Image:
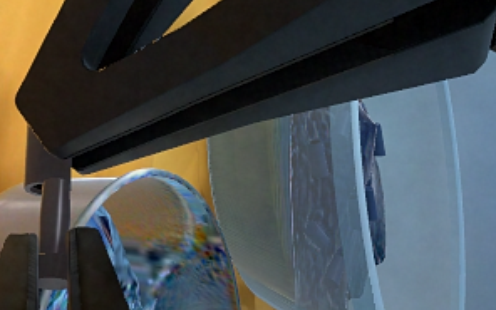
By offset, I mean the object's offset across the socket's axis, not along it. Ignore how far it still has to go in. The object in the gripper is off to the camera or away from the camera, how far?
To the camera, 6 mm.
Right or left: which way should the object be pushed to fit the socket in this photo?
It should be pushed to the left.
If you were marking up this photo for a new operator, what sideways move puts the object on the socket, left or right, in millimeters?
Left, 1 mm
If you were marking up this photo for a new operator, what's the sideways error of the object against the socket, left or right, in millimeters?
Right, 1 mm
